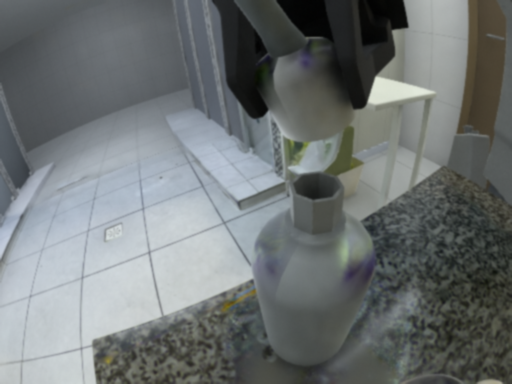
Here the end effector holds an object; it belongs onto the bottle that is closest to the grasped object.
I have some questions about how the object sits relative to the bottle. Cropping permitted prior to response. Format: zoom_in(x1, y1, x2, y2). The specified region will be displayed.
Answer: zoom_in(170, 0, 440, 270)
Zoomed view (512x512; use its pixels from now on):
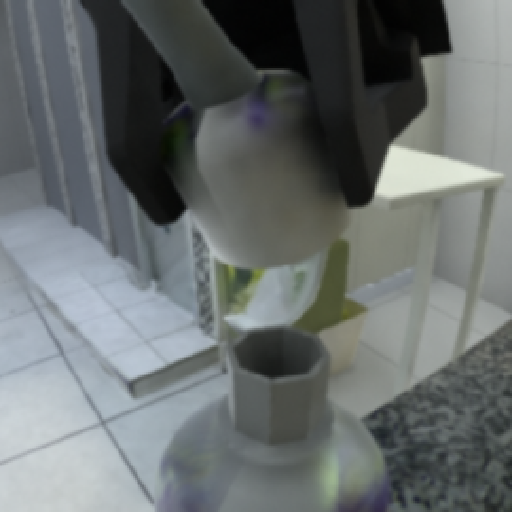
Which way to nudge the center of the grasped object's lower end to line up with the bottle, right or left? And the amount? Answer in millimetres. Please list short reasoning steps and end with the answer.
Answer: Lower end at (279,216), bottle at (278,351)
Gap along the axis ≈ 26.0 mm
Pushed straight on, it lands at (279,350)
Its miss has a component of 1.4 px right
Scale that way ≈ 5.3 px/mm
Offset = 1.4 / 5.3 = 0.3 mm
So: Left, 0.3 mm
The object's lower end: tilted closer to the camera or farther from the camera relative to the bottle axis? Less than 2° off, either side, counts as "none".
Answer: Farther
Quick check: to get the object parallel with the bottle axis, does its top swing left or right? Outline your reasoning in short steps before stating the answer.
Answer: Lower end at (279,216)
30 mm back along its center line: (203,44)
If it were straight, that would be at (266,27)
The difference has a component of 60.9 px left
At about 7.31 px/mm, that's 60.9 / 7.31 = 8.3 mm
Its top leans asin(8.3 / 30) = 16° that way, so its lower end points right
So: Right
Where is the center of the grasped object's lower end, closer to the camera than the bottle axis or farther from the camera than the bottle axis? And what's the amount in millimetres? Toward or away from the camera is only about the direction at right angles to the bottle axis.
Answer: Farther, 0.3 mm
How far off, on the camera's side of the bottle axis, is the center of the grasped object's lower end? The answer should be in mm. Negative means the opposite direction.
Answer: -0.3
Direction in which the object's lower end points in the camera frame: [0.44, 0.58, 0.68]
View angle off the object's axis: 56°
